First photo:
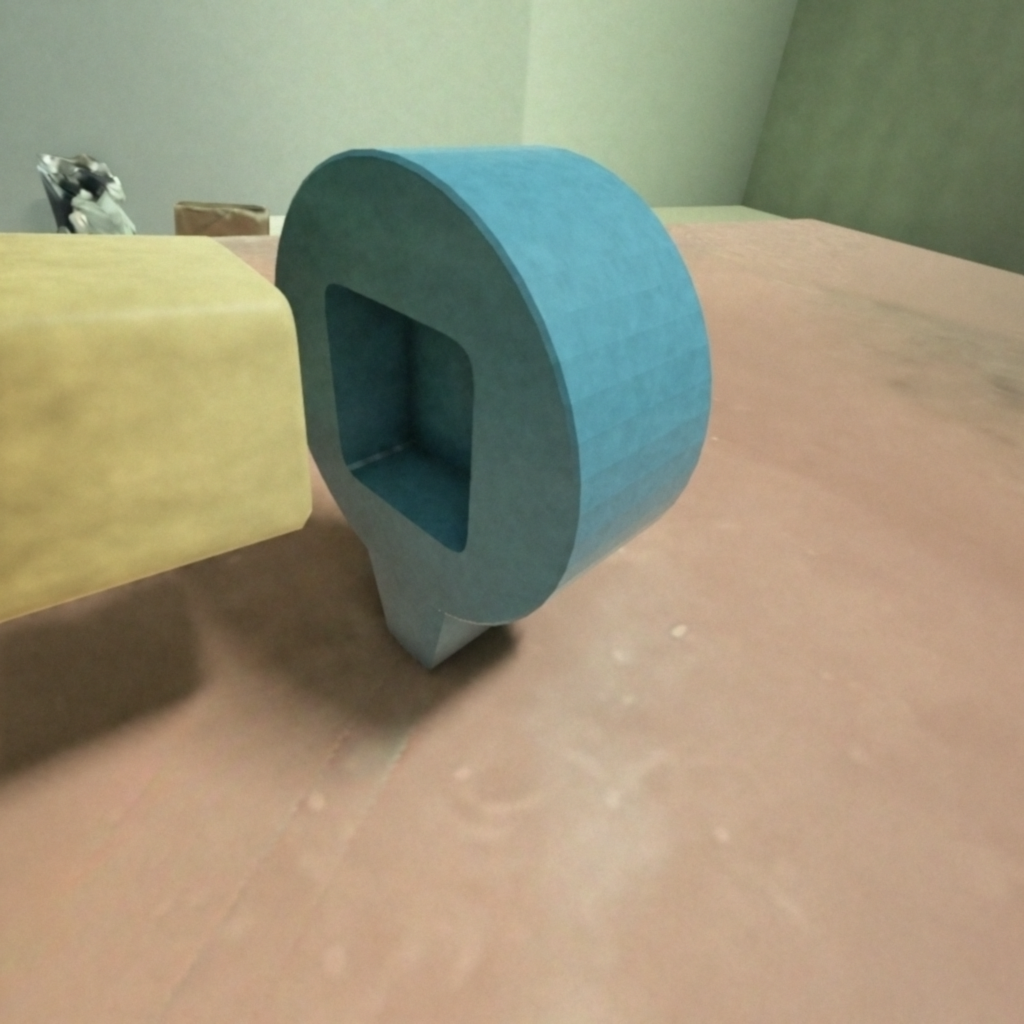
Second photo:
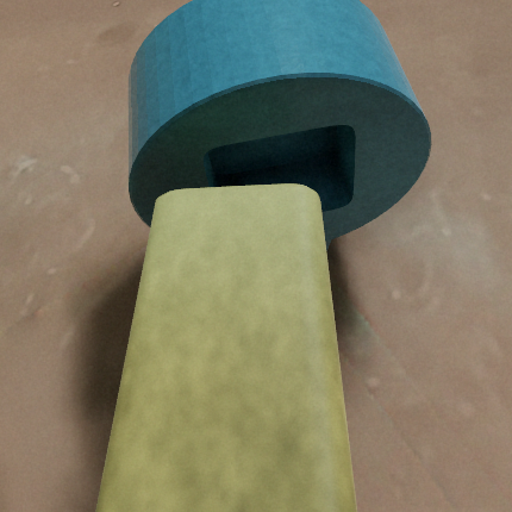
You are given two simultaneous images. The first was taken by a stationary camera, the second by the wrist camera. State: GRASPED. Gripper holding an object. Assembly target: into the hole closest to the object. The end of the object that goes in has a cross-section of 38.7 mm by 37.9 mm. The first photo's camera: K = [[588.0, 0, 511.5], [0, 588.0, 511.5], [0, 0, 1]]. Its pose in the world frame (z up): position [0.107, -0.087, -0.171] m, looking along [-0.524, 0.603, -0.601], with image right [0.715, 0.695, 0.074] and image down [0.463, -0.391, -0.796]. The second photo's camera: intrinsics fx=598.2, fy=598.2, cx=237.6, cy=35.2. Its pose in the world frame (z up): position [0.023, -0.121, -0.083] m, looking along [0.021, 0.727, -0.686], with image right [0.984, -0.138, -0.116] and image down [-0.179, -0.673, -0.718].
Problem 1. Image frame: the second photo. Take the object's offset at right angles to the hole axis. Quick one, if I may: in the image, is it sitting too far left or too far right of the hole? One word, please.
left
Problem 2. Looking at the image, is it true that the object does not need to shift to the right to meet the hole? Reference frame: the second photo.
No
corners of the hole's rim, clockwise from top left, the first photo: (320, 275), (475, 346), (467, 563), (343, 470)
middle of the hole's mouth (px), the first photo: (395, 421)
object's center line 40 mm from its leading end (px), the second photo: (239, 417)
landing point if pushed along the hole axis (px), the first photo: (352, 358)
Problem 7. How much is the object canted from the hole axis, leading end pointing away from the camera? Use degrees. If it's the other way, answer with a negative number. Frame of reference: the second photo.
3.6
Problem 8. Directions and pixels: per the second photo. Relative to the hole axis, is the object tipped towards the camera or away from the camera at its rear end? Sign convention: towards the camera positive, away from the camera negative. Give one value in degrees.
3.6
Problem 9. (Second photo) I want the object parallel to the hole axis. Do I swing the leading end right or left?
left
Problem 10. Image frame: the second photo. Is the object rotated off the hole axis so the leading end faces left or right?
right
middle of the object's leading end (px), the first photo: (268, 381)
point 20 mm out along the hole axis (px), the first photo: (289, 460)
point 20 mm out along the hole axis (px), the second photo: (298, 250)
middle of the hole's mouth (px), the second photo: (283, 180)
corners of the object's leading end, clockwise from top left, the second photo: (155, 186), (315, 177), (322, 264), (185, 269)
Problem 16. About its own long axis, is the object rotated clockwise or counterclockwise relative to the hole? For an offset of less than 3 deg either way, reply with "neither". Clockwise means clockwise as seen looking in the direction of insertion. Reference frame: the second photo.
neither
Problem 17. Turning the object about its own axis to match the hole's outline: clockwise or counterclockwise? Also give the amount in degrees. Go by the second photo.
clockwise, 0.7 deg
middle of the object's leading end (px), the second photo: (244, 227)
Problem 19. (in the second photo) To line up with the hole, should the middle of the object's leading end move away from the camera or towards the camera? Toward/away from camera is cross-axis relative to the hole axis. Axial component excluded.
away
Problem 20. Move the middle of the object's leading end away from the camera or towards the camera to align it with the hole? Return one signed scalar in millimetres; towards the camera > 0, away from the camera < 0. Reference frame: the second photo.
-7.7
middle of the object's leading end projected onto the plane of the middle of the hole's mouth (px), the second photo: (235, 172)
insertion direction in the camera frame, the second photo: [-0.14, -0.67, 0.73]
